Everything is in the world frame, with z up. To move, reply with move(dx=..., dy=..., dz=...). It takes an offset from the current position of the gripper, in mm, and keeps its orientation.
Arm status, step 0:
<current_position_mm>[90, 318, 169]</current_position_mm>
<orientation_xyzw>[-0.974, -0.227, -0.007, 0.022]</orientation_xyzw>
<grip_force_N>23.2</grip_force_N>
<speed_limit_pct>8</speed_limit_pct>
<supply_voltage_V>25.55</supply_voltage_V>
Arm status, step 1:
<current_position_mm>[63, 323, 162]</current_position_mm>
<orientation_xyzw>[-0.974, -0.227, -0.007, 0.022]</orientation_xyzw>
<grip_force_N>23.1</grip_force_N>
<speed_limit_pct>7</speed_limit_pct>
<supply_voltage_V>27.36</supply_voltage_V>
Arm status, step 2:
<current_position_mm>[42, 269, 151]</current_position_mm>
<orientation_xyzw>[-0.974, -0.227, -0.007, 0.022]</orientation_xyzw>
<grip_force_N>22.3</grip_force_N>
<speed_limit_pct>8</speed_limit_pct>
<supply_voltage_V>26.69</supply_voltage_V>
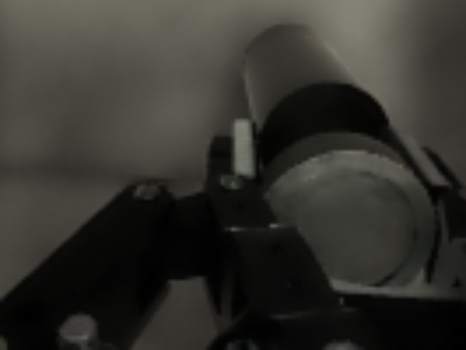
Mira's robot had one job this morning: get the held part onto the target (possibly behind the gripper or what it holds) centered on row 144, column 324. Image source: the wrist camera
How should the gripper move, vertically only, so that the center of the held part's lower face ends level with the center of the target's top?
move(dx=0, dy=0, dz=-35)

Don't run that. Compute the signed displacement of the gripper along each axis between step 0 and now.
[-48, -49, -18]

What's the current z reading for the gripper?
151 mm

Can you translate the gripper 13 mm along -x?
move(dx=-13, dy=0, dz=0)
